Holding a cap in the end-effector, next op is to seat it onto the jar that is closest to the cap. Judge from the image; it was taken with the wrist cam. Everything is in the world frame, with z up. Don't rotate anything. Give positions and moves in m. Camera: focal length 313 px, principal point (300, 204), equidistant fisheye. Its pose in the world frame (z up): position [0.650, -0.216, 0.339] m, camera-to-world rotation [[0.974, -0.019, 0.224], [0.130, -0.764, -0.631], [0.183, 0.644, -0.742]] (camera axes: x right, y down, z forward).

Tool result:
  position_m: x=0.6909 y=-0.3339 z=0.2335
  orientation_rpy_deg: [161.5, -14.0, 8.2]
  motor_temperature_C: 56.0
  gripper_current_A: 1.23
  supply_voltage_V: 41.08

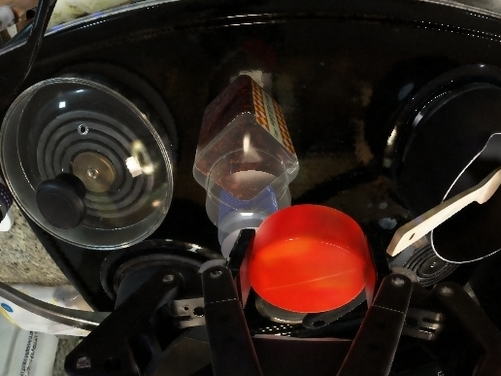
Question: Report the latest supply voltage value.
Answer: 41.08 V
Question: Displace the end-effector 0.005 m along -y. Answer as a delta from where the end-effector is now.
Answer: x=0.0000 y=-0.0050 z=0.0000
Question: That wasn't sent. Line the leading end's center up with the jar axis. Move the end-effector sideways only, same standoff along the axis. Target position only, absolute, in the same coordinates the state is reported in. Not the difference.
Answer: x=0.6626 y=-0.3372 z=0.2335
